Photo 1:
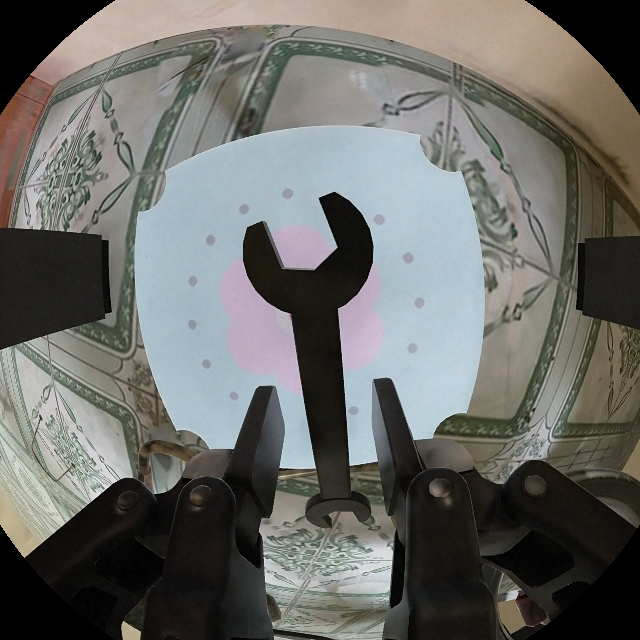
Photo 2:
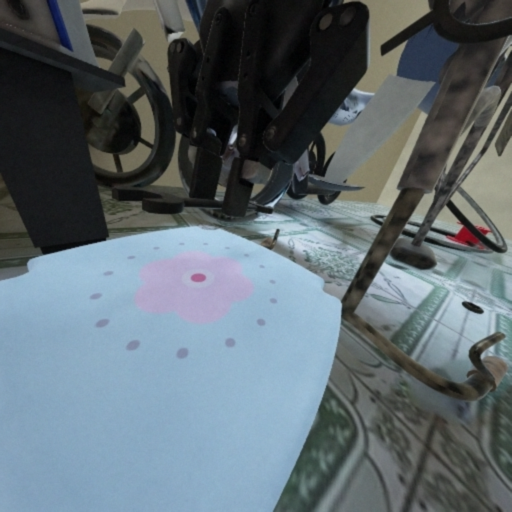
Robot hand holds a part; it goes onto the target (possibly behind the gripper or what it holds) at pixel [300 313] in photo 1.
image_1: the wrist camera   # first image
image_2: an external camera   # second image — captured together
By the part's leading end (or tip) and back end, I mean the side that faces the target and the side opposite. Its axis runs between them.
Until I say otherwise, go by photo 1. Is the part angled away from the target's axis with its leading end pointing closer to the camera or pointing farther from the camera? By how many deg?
6.6° closer
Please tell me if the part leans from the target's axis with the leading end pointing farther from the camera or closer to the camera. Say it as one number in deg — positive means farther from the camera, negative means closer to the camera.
-6.6
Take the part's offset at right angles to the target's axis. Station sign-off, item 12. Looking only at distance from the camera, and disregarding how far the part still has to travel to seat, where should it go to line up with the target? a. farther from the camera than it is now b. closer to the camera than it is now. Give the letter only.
b
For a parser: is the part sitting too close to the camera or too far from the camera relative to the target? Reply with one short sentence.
It is too far from the camera.
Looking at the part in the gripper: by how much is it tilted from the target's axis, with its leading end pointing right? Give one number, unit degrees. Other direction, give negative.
-1.3
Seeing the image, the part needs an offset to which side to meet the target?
The left
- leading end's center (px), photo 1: (330, 418)
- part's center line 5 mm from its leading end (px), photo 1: (330, 427)
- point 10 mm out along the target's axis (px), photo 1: (297, 316)
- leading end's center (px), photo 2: (220, 208)
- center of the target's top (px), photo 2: (198, 277)
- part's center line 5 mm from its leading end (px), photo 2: (221, 201)
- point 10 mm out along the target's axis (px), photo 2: (198, 267)
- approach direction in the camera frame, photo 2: [-0.18, 0.87, 0.47]
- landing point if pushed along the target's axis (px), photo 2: (216, 259)
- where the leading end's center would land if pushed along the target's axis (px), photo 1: (329, 368)
